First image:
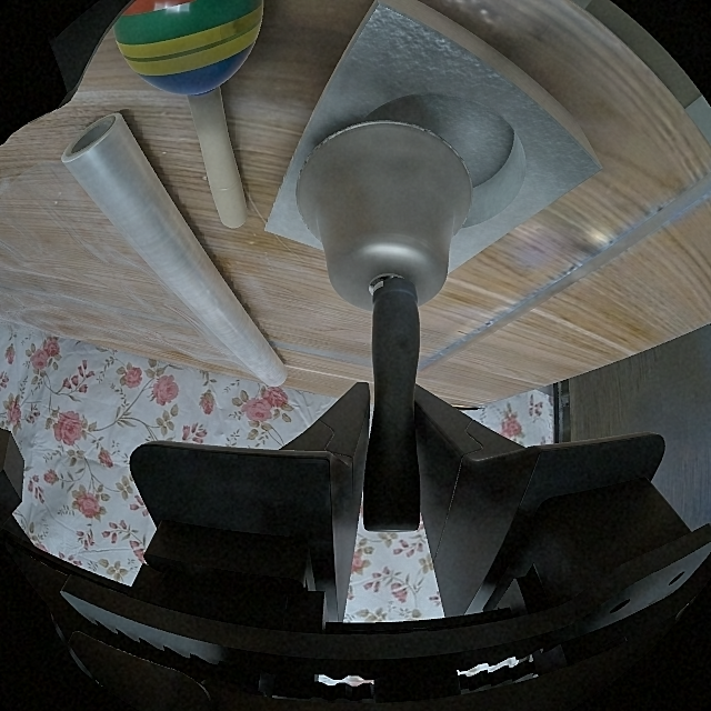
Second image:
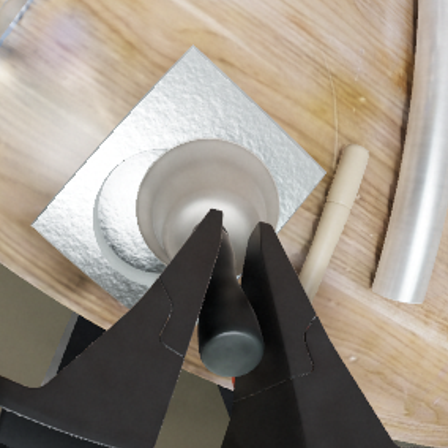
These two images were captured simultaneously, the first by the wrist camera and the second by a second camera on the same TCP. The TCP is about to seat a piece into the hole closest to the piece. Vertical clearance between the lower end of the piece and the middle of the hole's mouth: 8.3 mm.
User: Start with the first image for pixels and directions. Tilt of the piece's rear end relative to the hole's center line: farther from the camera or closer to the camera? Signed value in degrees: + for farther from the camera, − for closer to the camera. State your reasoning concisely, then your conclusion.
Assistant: Leading end at (384, 199)
50 mm back along its center line: (388, 286)
If it were straight, that would be at (373, 297)
The difference has a component of 10.3 px closer to the camera
At about 1.49 px/mm, that's 10.3 / 1.49 = 6.9 mm
Its rear end leans asin(6.9 / 50) = 8° that way, so its leading end points farther from the camera
Final answer: -8
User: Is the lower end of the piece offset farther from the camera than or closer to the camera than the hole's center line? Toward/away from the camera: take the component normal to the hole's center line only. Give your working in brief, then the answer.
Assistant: Leading end at (384, 199), hole at (436, 172)
Gap along the axis ≈ 8.3 mm
Pushed straight in, it lands at (385, 186)
Its miss has a component of 17.7 px farther from the camera
Scale that way ≈ 1.7 px/mm
Offset = 17.7 / 1.7 = 10.4 mm
Final answer: Farther
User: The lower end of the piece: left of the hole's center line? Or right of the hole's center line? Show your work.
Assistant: Leading end at (384, 199), hole at (436, 172)
Gap along the axis ≈ 8.3 mm
Pushed straight in, it lands at (385, 186)
Its miss has a component of 49.6 px left
Scale that way ≈ 2.31 px/mm
Offset = 49.6 / 2.31 = 21.5 mm
Final answer: Left
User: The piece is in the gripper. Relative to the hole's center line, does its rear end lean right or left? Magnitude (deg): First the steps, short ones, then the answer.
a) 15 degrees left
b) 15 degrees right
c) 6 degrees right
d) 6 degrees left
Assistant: Leading end at (384, 199)
50 mm back along its center line: (388, 286)
If it were straight, that would be at (373, 297)
The difference has a component of 15.3 px right
At about 2.9 px/mm, that's 15.3 / 2.9 = 5.3 mm
Its rear end leans asin(5.3 / 50) = 6° that way, so its leading end points left
Final answer: c
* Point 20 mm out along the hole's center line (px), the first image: (437, 203)
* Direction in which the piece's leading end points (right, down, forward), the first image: [0.03, -0.88, 0.48]
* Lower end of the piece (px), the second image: (208, 209)
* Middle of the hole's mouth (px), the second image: (163, 219)
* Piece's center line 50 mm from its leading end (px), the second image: (213, 240)
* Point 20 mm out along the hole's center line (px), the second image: (165, 226)
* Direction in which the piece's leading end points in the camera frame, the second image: [-0.03, -0.08, 1.00]
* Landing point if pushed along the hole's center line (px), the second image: (205, 208)
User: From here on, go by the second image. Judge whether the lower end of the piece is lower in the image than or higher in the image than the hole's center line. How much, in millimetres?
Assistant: Higher, 6.2 mm
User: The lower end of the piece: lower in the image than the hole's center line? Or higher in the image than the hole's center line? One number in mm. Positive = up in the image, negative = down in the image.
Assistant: 6.2
